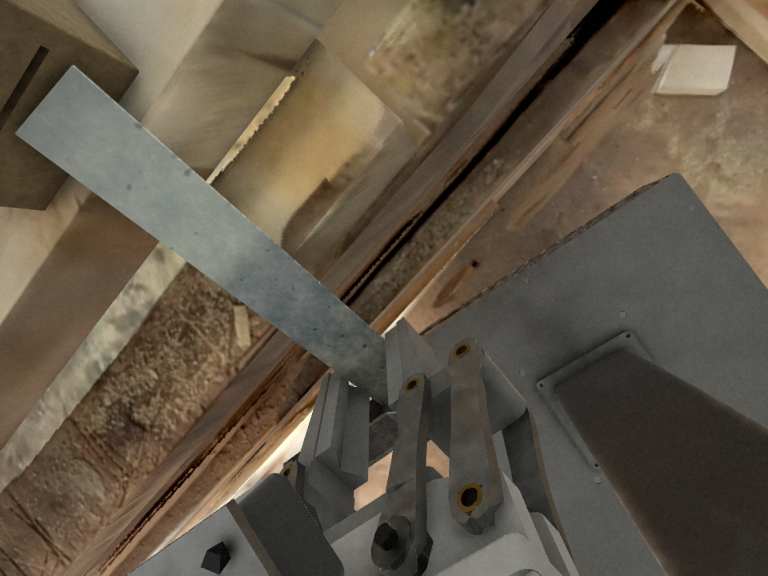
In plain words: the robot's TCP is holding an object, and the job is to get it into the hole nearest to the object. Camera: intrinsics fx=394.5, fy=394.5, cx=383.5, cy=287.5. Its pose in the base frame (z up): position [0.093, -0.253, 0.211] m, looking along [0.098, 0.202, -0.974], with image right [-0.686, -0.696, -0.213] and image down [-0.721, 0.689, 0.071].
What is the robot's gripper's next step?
Tilt the object's rear end 12 degrees to the left and 34 degrees toward the viewer, pivoting on its leading end. Move the object 3.0 mm to the left and 3.0 mm toward the viewer. Then push it straight in.
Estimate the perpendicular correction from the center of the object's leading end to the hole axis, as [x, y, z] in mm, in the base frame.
[0.0, 1.1, 4.1]
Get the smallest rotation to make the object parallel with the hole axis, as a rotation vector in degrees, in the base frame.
[0, 35, 6]
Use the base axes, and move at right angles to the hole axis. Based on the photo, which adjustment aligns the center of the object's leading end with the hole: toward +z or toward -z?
+z
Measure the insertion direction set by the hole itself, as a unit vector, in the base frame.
[1.00, 0.00, 0.00]
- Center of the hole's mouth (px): (19, 89)
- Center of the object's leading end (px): (43, 100)
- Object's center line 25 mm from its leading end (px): (126, 166)
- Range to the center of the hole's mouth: 15.9 cm
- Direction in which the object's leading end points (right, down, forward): [-0.62, -0.61, -0.50]
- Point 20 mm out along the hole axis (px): (63, 139)
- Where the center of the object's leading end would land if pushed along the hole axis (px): (37, 92)
